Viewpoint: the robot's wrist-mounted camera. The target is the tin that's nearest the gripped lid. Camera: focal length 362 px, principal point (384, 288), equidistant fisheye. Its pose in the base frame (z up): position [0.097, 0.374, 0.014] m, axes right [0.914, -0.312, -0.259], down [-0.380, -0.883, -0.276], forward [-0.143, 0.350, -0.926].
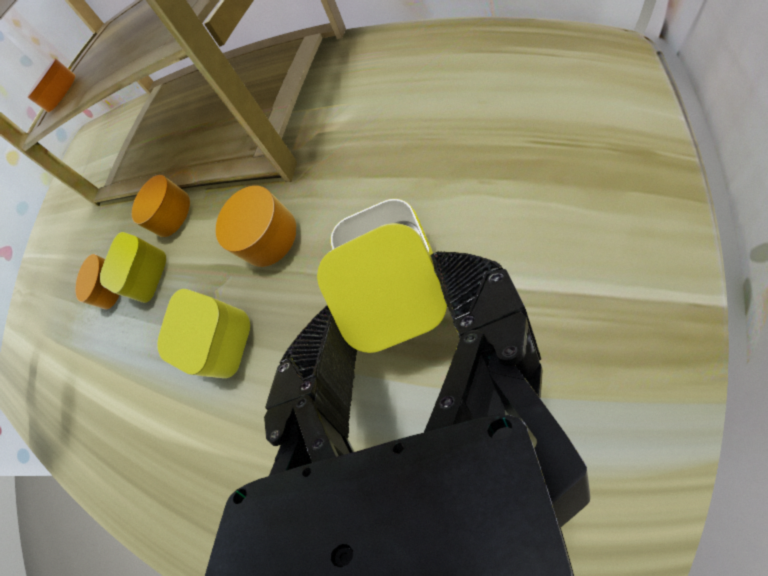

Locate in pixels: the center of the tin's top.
(377, 245)
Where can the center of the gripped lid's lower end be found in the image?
(384, 287)
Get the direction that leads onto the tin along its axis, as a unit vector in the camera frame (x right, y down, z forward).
[0.26, 0.28, 0.93]
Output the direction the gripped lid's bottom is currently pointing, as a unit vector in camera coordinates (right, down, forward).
[0.17, -0.15, 0.97]
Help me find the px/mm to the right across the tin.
1.7
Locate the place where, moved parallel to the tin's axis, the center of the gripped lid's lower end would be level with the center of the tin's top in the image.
(391, 294)
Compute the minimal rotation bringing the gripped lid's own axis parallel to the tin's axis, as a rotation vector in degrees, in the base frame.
[-25, 5, 0]
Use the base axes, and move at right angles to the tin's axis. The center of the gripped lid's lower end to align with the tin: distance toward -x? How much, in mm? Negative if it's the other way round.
-2.2
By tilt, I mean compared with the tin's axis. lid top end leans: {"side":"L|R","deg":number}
{"side":"R","deg":4}
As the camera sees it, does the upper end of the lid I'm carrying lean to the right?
Yes
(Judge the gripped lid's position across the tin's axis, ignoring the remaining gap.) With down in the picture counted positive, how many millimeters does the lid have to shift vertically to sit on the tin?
-30.2 mm
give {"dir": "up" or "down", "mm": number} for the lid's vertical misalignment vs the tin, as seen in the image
{"dir": "down", "mm": 30.2}
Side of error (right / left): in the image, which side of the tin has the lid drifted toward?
Right
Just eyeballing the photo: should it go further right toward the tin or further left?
It should go further left.
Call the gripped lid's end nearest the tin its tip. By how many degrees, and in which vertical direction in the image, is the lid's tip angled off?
25° up
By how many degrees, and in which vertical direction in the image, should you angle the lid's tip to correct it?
25° down
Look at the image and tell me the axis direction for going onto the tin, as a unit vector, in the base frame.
[0.00, 0.00, -1.00]
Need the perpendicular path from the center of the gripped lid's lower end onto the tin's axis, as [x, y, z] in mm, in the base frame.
[2.2, 31.1, 0.0]
